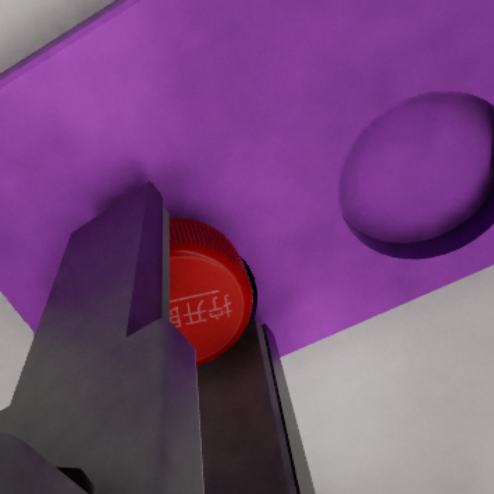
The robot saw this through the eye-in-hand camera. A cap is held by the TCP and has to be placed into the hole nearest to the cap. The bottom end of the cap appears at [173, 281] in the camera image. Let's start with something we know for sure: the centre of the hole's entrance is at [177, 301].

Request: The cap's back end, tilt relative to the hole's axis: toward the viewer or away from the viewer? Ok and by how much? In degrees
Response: Toward, 1.4°

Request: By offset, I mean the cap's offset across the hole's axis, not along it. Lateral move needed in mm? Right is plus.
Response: 1 mm

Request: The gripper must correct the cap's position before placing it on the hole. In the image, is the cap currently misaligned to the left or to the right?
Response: To the left

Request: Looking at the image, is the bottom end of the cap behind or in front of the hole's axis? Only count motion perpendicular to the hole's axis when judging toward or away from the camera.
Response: In front

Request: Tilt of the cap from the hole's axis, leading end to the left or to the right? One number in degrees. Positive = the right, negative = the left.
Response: -7.5
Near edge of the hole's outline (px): [179, 229]
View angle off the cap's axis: 30.1°
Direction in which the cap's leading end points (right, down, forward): [-0.12, -0.46, 0.88]
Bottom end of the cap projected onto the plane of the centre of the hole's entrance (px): [173, 276]
